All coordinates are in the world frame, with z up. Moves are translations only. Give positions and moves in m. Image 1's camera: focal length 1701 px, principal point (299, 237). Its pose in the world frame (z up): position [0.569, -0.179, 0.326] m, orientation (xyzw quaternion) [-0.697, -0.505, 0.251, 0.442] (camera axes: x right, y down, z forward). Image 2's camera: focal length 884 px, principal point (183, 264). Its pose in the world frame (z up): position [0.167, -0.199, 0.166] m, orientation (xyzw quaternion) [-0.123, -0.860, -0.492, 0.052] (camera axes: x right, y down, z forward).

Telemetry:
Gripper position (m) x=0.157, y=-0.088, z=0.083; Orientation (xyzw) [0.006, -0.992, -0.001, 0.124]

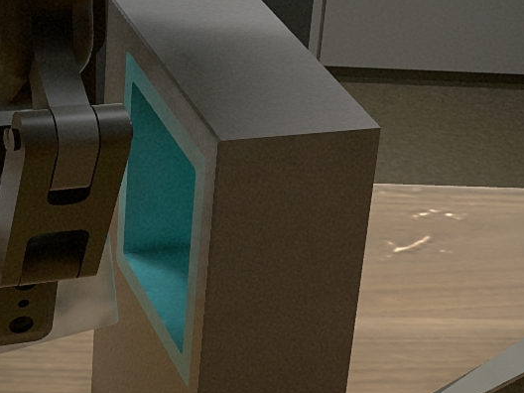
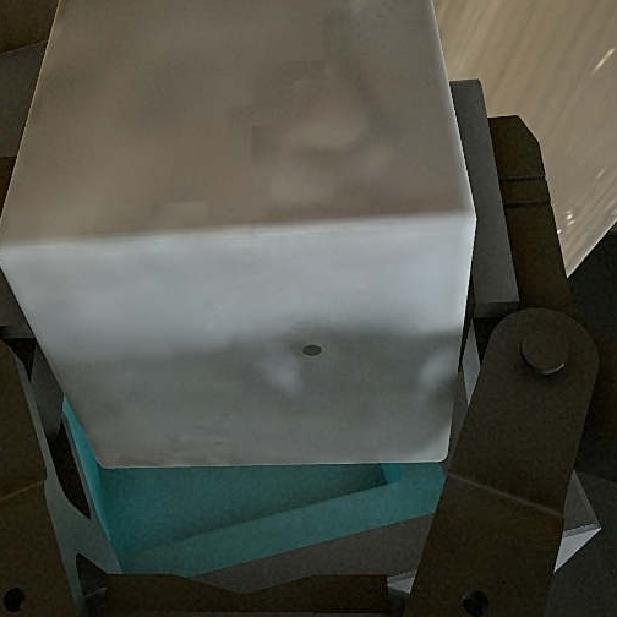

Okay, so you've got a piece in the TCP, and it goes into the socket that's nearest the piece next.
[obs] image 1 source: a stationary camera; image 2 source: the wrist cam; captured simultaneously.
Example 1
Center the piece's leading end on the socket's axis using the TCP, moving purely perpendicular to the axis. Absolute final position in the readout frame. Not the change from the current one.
x=0.170, y=-0.088, z=0.082
